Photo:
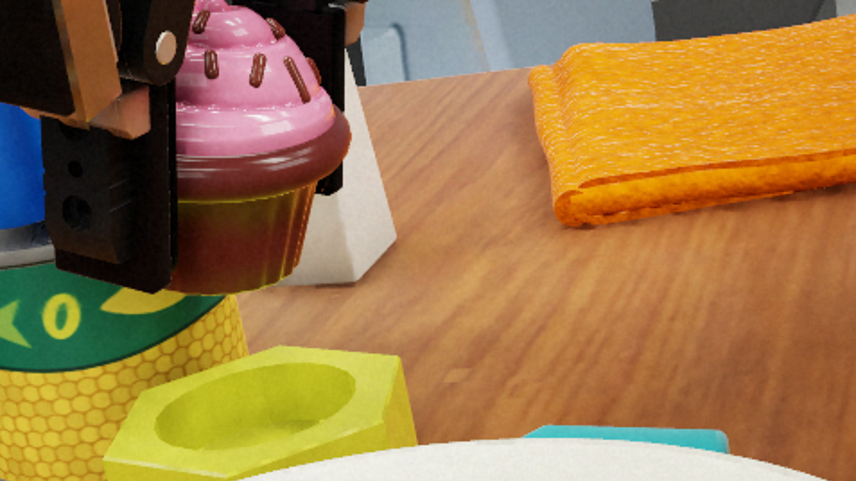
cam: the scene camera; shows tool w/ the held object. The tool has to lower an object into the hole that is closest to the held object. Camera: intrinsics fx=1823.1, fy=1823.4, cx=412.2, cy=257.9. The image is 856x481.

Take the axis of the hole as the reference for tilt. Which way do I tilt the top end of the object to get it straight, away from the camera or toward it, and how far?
Away from the camera, 6 degrees
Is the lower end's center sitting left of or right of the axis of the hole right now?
Left
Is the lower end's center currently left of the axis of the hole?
Yes
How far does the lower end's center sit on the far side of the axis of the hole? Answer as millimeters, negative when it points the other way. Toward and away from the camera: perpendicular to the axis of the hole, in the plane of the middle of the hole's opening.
1.3
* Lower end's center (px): (213, 262)
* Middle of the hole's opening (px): (255, 404)
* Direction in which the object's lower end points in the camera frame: [-0.03, 0.92, 0.38]
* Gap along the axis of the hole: 29.8 mm
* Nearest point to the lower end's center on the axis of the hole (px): (222, 262)
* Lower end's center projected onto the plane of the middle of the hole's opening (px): (245, 404)
